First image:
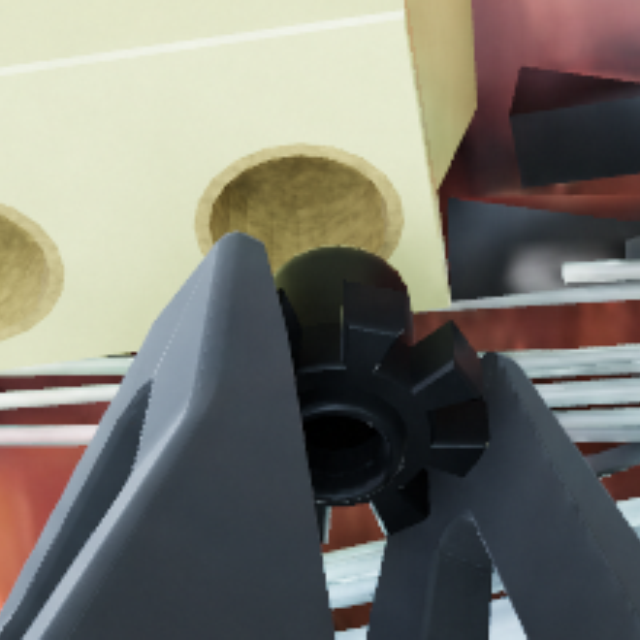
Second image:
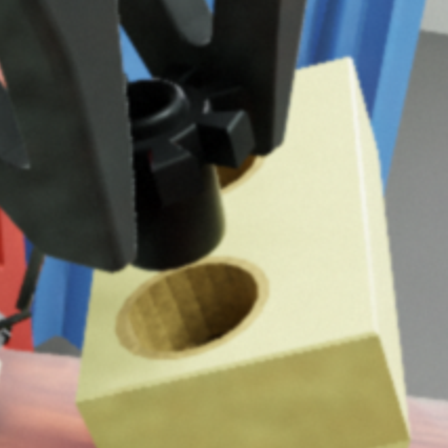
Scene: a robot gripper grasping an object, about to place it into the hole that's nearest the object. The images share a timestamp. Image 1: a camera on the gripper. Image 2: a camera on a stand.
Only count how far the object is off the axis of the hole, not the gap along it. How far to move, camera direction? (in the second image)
4.0 mm away from the camera.
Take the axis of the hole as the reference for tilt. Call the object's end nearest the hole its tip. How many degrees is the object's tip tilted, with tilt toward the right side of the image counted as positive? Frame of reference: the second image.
-4.6°
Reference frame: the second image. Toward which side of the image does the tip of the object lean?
Left
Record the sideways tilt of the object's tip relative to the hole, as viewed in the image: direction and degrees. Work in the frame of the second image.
Left, 4.6°
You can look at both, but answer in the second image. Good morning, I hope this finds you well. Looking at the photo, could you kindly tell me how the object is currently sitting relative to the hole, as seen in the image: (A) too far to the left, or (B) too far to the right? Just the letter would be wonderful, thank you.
B
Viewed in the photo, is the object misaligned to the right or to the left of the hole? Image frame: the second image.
Right
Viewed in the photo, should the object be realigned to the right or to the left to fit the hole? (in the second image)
Left
